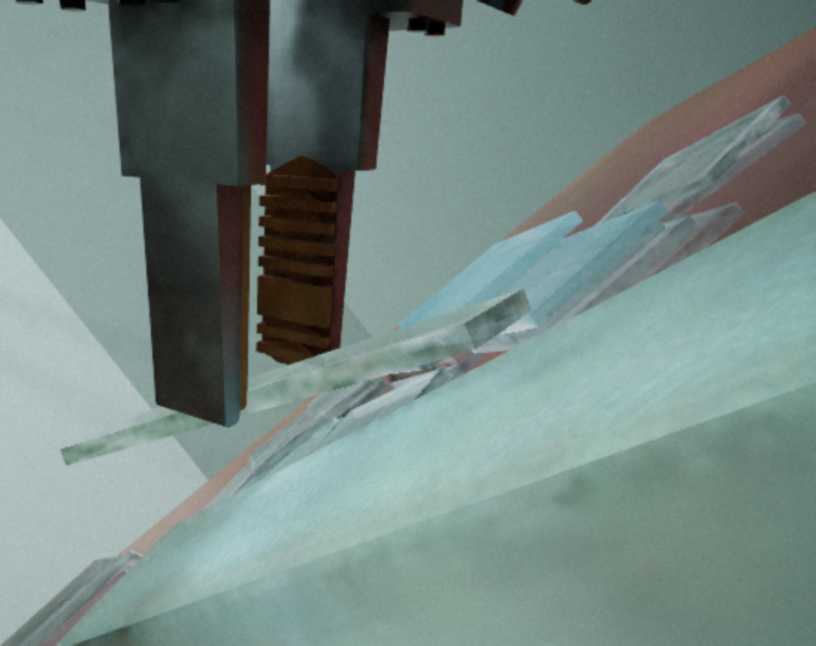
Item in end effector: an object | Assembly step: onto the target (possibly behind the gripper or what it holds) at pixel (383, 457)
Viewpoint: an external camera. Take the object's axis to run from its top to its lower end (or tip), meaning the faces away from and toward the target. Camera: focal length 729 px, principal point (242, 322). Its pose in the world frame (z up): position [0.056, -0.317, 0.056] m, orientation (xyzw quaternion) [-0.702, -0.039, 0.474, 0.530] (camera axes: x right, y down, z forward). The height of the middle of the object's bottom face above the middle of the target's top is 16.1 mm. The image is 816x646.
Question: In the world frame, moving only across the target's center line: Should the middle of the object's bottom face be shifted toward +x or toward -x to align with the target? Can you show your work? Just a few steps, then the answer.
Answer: Move to the right ≈ 9.8 mm, along [0.70, 0.71, 0.00]
Move away from the viewer ≈ -25.5 mm, along [-0.71, 0.70, 0.00]
x: 9.8 × 0.7 + -25.5 × -0.71 = 25.0 mm
Final answer: +x
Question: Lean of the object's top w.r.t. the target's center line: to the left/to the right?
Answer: Right
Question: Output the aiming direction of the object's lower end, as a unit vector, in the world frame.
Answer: [-0.21, -0.21, -0.95]
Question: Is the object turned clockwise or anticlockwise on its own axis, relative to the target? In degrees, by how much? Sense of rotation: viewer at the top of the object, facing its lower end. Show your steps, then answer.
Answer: Across its lower end, its midline runs from (108, 445) to (506, 328)
Matched to the target, that would run from (124, 438) to (494, 336)
So it's rolled about 6° anticlockwise
Final answer: Anticlockwise, 6°
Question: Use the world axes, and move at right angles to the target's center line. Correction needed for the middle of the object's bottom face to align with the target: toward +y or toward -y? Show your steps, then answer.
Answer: Move to the right ≈ 9.8 mm, along [0.70, 0.71, 0.00]
Move away from the viewer ≈ -25.5 mm, along [-0.71, 0.70, 0.00]
y: 9.8 × 0.71 + -25.5 × 0.7 = -10.9 mm
Final answer: -y
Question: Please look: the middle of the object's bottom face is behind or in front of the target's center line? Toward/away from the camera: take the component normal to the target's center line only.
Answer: Behind
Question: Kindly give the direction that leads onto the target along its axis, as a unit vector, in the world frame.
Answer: [0.00, 0.00, -1.00]
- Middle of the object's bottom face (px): (262, 400)
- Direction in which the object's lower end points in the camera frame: [0.36, 0.93, -0.01]
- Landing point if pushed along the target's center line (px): (316, 467)
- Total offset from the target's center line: 27.4 mm
